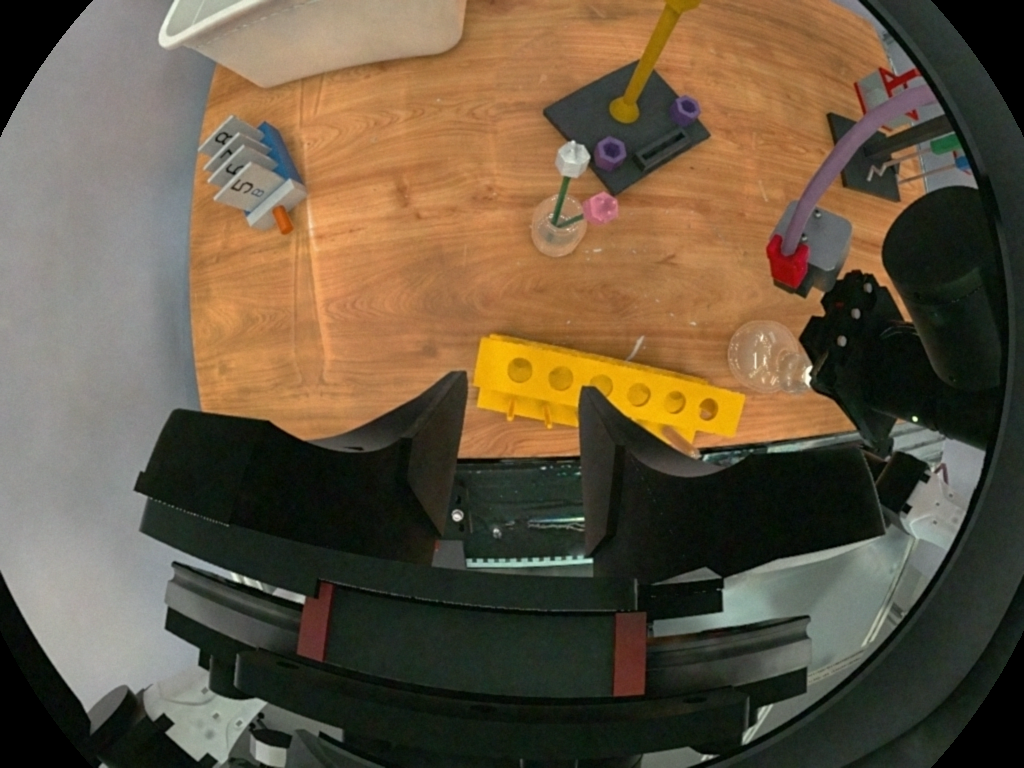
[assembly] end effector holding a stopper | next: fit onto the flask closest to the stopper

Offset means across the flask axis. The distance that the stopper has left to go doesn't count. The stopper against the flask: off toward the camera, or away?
toward the camera
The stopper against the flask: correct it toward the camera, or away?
away
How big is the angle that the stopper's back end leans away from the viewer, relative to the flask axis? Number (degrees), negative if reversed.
-1
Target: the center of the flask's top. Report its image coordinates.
[787, 361]
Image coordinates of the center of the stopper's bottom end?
[791, 372]
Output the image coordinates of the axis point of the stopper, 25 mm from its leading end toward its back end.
[807, 375]
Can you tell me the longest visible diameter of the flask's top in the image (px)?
30 px
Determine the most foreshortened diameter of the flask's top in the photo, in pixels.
22 px
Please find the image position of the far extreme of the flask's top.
[797, 363]
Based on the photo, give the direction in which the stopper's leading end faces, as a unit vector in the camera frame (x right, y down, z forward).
[0.05, -0.12, 0.99]
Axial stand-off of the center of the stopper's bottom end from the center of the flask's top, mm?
14.5 mm
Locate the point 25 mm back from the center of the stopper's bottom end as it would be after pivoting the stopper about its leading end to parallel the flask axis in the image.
[807, 377]
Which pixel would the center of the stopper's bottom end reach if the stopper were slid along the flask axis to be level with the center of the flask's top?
[782, 370]
